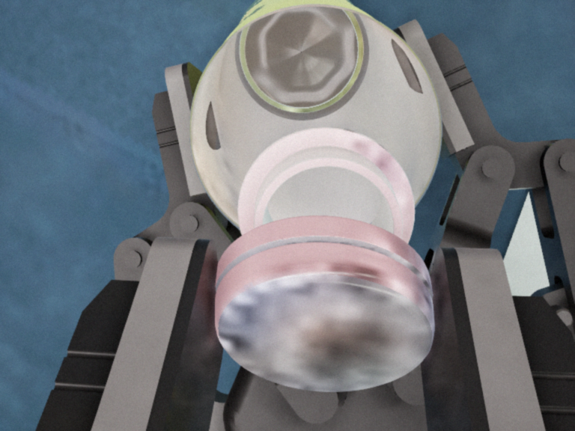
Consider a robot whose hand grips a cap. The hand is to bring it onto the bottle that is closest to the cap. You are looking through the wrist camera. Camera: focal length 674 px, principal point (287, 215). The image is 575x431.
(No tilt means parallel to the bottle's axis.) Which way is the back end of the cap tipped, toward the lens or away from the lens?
Away from the lens

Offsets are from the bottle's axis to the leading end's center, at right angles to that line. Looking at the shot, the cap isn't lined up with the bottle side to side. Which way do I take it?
Right

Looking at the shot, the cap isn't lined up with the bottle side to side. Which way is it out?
Left

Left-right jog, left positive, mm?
-1 mm

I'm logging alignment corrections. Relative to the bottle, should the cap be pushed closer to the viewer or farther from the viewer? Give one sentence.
It should be pushed farther from the viewer.

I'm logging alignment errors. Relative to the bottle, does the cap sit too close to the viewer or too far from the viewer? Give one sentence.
It sits too close to the viewer.
